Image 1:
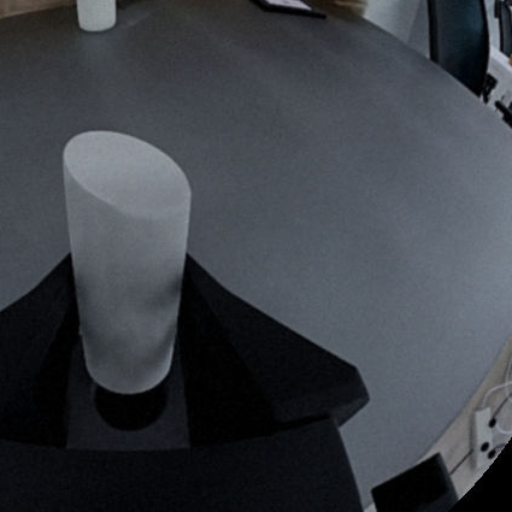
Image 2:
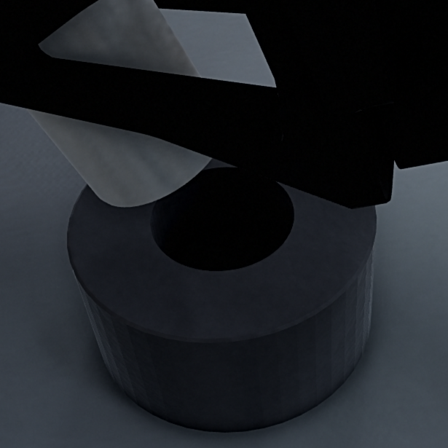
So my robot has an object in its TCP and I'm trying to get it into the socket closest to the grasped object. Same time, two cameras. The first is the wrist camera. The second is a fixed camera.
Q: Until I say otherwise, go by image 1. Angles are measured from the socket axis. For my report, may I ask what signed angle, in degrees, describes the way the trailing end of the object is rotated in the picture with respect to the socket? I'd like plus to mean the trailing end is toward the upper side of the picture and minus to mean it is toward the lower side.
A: +23.1°

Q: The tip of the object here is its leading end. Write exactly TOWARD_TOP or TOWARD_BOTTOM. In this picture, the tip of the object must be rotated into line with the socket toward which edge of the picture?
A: TOWARD_TOP

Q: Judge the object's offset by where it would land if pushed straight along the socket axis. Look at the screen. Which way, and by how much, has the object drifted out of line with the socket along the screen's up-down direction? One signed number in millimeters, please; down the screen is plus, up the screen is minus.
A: -12 mm

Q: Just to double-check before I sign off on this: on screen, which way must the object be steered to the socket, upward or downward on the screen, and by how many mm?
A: Downward, 12 mm

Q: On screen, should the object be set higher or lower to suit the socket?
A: lower
